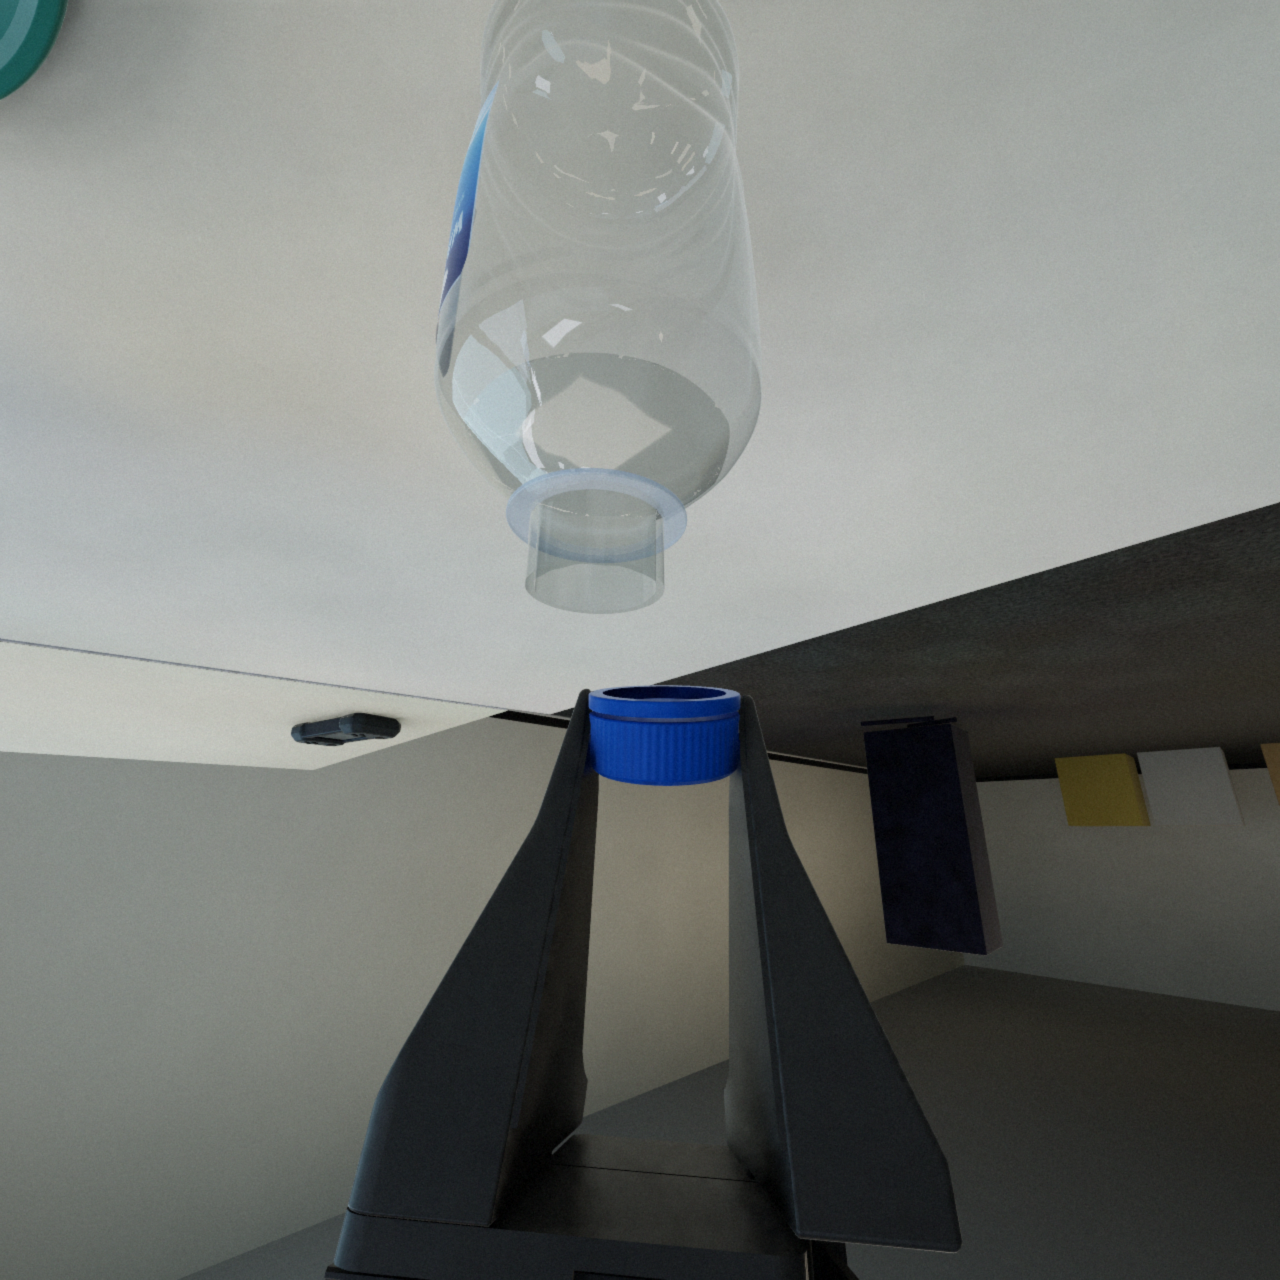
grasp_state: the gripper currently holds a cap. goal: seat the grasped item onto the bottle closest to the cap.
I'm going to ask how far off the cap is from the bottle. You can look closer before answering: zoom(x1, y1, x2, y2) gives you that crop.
zoom(420, 470, 840, 890)
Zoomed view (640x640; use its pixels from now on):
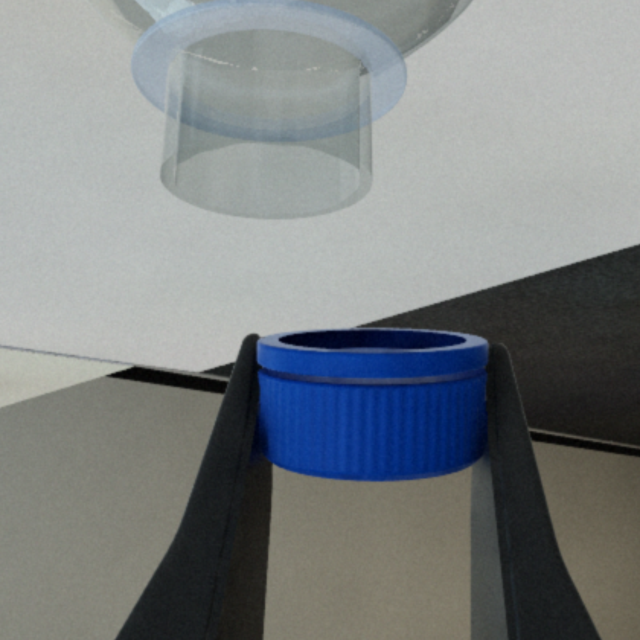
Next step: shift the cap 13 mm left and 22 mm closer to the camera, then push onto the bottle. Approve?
Not yet. Tilt the cap's tail end 19° closer to the camera, pivoting on its leading end. Then make that move, and push it straight on.
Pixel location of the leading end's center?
[372, 338]
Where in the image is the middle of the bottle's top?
[266, 182]
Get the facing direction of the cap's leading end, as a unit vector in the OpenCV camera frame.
[0.00, -1.00, -0.02]
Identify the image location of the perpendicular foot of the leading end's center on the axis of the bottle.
[263, 292]
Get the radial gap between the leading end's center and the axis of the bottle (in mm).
25
